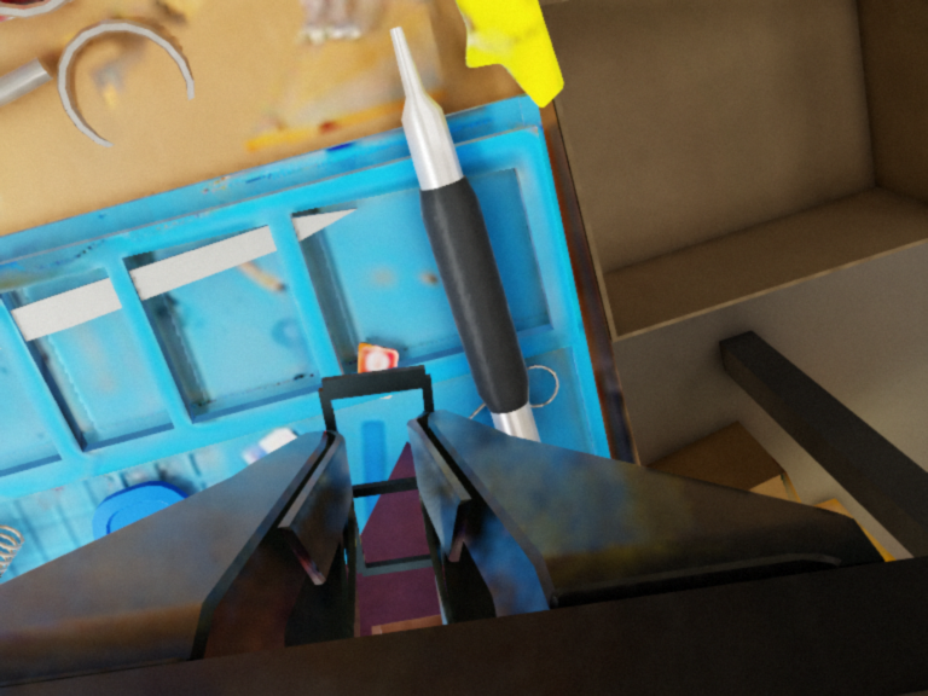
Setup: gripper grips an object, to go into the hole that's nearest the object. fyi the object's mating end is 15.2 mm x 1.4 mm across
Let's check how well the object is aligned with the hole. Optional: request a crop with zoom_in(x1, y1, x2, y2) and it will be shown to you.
zoom_in(230, 256, 670, 696)
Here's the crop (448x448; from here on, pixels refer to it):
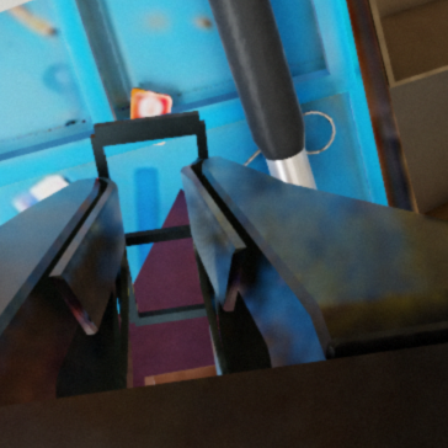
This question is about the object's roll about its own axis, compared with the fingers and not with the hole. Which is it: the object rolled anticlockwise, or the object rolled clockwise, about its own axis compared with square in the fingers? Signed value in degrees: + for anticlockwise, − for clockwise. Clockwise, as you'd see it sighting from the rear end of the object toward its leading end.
-1.0
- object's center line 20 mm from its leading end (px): (160, 201)
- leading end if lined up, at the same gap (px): (192, 300)
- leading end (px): (177, 317)
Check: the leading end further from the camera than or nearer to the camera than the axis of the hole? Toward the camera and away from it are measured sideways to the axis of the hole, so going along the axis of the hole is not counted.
nearer
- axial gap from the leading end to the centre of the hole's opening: 14.0 mm
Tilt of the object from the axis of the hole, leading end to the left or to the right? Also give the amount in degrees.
left, 1.0°
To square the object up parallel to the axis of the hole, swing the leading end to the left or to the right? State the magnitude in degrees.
right, 1.0°
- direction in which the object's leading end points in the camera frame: [0.10, 0.93, 0.37]
